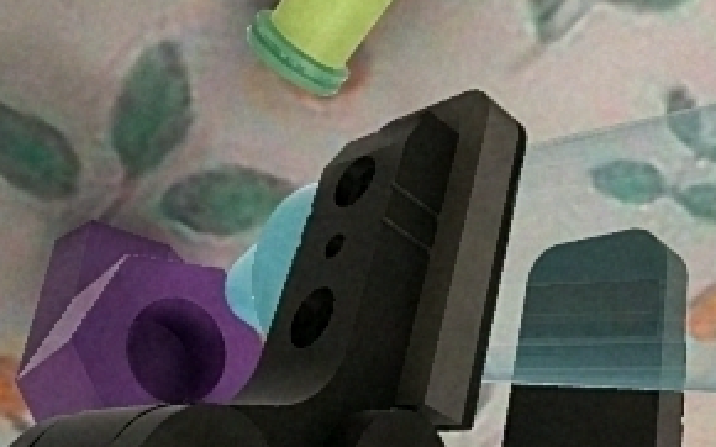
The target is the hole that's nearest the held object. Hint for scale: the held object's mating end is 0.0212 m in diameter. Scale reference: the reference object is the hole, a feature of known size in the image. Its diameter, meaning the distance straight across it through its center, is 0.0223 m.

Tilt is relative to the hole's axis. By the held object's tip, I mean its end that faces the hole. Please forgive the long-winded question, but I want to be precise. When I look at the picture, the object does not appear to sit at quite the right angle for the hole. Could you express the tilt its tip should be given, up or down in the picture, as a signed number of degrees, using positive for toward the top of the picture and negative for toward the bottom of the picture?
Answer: -14°

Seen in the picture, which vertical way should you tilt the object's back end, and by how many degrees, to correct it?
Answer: Up, 14°

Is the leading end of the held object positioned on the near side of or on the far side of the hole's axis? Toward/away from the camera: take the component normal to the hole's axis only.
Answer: Near side

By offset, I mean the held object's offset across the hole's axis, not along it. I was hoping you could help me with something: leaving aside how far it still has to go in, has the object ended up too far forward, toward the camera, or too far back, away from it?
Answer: forward

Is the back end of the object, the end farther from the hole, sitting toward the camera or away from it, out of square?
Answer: Toward the camera
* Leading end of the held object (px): (250, 288)
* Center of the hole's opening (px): (178, 349)
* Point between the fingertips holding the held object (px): (524, 236)
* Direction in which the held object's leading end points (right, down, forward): [-0.65, 0.19, 0.73]
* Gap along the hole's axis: 34.7 mm
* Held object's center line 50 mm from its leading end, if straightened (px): (430, 173)
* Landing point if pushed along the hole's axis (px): (163, 344)
